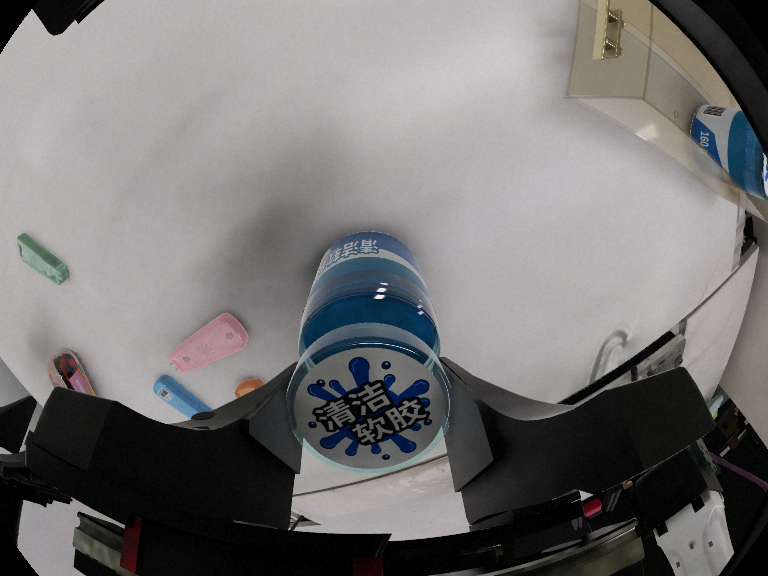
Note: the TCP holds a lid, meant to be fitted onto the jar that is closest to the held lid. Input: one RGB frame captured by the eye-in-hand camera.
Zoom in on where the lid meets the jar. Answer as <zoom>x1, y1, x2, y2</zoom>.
<zoom>220, 250, 500, 530</zoom>
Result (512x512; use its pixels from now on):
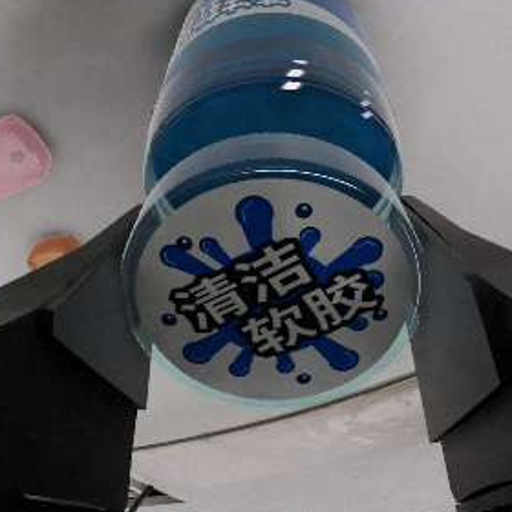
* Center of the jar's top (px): (273, 194)
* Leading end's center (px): (273, 265)
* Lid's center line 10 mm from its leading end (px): (273, 289)
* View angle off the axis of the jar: 42 deg
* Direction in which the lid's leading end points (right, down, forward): [-0.05, -0.21, 0.98]
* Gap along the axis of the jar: 14 mm
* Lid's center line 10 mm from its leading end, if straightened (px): (273, 299)
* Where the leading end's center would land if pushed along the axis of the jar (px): (272, 223)
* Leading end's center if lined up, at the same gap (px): (274, 236)

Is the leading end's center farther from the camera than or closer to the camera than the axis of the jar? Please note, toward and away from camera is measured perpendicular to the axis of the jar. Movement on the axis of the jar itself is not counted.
Farther

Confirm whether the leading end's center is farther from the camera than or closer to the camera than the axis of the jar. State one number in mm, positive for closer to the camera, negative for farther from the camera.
-10

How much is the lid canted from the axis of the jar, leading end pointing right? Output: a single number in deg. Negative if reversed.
0

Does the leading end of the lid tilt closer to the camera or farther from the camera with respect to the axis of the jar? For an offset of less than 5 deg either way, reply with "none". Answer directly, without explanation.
Farther

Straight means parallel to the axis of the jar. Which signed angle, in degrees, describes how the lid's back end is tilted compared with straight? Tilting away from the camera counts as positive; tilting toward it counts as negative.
-17°
